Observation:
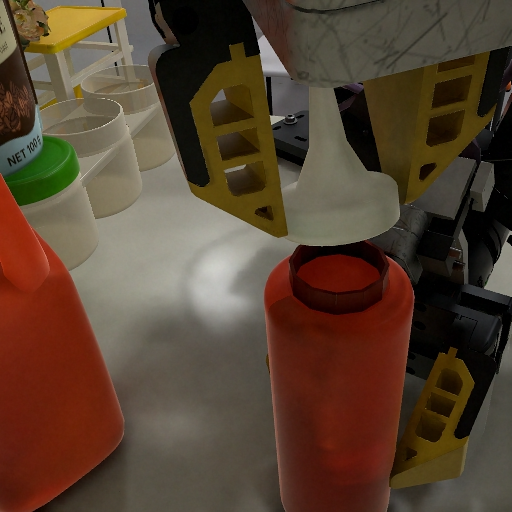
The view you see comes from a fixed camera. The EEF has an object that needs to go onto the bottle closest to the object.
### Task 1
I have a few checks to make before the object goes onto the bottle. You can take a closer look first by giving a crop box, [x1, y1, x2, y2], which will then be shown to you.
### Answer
[200, 80, 500, 380]
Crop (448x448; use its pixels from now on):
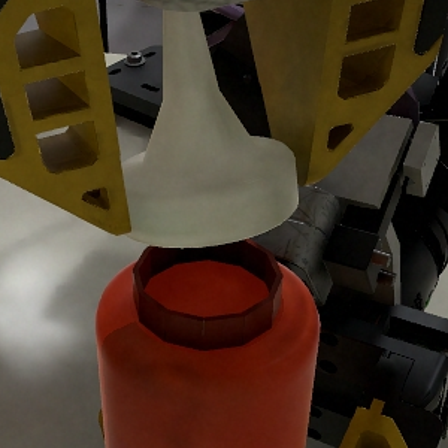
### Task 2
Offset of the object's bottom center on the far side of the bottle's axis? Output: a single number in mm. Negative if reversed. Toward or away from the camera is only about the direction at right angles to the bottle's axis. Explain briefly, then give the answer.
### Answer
Bottom at x=206, y=214, bottle at x=207, y=272
Gap along the axis ≈ 15.1 mm
Pushed straight on, it lands at x=205, y=267
Its miss has a component of 5.0 px further from the camera
Scale that way ≈ 2.64 px/mm
Offset = 5.0 / 2.64 = 1.9 mm
=> 1.9
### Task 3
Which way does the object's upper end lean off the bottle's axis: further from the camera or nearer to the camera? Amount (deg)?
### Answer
Further, 14°
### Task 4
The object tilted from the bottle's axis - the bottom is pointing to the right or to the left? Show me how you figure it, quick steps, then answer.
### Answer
Bottom at x=206, y=214
30 mm back along its center line: x=189, y=82
If it were straight, that would be at x=209, y=92
The difference has a component of 20.6 px to the left
At about 4.87 px/mm, that's 20.6 / 4.87 = 4.2 mm
Its upper end leans asin(4.2 / 30) = 8° that way, so its bottom points to the right
=> Right
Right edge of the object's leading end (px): x=298, y=203
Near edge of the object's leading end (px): x=202, y=250
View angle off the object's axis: 69°
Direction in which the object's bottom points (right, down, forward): [0.17, 0.91, 0.38]
